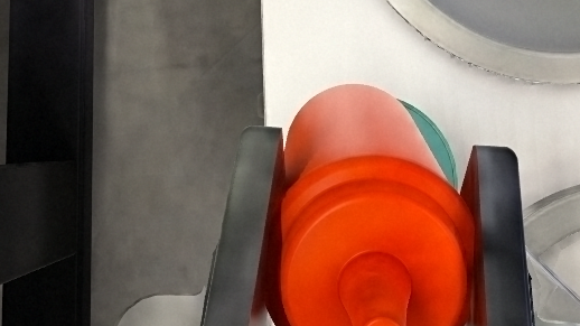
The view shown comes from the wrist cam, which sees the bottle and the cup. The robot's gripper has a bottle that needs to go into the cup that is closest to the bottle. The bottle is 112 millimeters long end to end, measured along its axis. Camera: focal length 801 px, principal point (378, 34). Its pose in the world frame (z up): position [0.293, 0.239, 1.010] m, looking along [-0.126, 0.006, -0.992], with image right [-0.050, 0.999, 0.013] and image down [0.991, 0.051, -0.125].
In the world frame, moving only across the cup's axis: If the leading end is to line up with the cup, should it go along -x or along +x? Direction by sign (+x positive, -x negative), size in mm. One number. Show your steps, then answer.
Move right ≈ 3.9 mm, along [-0.05, 1.00, 0.00]
Move down in the image ≈ 9.4 mm, along [1.00, 0.05, 0.00]
x: 3.9 × -0.05 + 9.4 × 1.0 = 9.2 mm
Final answer: +9.2
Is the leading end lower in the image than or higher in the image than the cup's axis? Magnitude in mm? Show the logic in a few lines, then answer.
Leading end at (352, 149), cup at (368, 184)
Gap along the axis ≈ 8.3 mm
Pushed straight in, it lands at (353, 149)
Its miss has a component of 35.1 px up in the image
Scale that way ≈ 3.74 px/mm
Offset = 35.1 / 3.74 = 9.4 mm
Final answer: 9.4 mm higher
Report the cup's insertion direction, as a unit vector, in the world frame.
[0.00, 0.00, -1.00]
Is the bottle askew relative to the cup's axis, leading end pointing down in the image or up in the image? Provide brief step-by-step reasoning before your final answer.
Leading end at (352, 149)
50 mm back along its center line: (361, 203)
If it were straight, that would be at (348, 153)
The difference has a component of 49.9 px down in the image
At about 5.1 px/mm, that's 49.9 / 5.1 = 9.8 mm
Its back end leans asin(9.8 / 50) = 11° that way, so its leading end points up in the image
Final answer: Up
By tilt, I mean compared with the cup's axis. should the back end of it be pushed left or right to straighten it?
left
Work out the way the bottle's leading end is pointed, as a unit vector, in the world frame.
[-0.19, -0.06, -0.98]
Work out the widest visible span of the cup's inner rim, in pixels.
175
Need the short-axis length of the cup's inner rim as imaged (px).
170
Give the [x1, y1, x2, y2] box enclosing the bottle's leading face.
[285, 83, 419, 215]
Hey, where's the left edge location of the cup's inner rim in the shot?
(281, 184)
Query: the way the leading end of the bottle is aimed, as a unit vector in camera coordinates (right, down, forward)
[-0.07, -0.07, 1.00]
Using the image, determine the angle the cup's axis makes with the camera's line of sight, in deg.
3
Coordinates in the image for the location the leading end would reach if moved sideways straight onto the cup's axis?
(367, 186)
